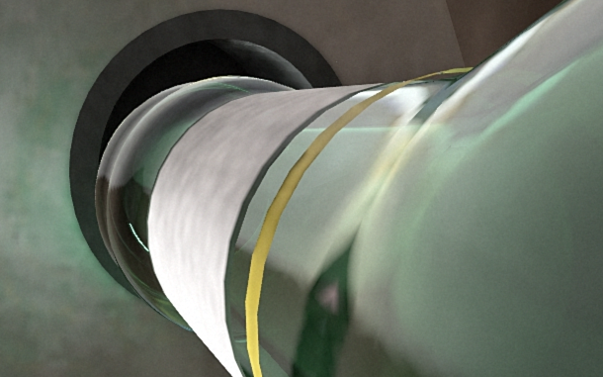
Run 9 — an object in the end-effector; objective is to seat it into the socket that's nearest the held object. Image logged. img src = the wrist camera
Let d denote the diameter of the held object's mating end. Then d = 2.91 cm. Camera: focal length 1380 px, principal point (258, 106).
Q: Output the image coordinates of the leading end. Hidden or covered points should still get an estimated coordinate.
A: (196, 190)
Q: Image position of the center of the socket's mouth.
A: (220, 164)
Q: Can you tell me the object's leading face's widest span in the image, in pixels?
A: 216 px
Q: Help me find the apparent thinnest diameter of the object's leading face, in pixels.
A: 199 px
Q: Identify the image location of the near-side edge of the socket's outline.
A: (106, 122)
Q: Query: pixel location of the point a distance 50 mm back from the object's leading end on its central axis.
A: (385, 267)
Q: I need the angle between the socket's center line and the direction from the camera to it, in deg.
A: 22°
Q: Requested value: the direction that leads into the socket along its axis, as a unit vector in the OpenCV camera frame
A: [-0.38, -0.08, 0.92]
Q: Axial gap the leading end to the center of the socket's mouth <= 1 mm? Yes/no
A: Yes
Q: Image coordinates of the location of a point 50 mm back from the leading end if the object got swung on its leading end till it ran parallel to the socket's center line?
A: (388, 267)
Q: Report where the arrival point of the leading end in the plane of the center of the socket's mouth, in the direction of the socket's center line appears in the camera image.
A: (194, 189)
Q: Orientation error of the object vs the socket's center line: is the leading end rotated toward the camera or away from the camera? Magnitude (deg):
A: 0°
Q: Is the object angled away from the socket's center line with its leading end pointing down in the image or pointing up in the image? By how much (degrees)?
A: 0°
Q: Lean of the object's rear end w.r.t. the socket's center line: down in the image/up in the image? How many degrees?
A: 0°
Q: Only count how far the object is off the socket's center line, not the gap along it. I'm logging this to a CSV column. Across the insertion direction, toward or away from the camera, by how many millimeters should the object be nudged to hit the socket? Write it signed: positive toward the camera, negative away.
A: -2.1
